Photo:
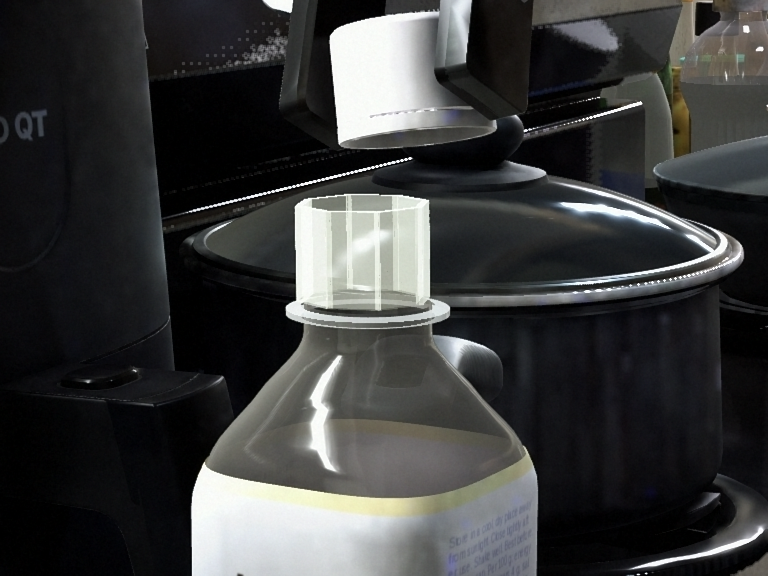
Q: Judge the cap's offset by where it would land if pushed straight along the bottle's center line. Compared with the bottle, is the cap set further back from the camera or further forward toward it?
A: Further back
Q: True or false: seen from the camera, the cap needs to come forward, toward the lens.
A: True
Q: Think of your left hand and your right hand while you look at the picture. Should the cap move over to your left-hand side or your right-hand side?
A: It should move over to the left-hand side.
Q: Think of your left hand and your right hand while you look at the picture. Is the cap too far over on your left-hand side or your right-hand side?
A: It's too far over on the right-hand side.
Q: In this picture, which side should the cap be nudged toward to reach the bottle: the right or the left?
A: It should be nudged toward the left.
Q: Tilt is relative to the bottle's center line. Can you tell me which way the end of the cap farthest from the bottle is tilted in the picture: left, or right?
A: Left
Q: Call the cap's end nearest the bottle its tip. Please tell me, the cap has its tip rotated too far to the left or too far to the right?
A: Too far to the right.
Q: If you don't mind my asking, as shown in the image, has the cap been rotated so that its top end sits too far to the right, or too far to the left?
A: Its top end sits 5.5° too far to the left.
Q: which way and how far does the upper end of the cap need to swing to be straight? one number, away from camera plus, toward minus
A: -11.2°
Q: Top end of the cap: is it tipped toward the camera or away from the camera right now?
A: away
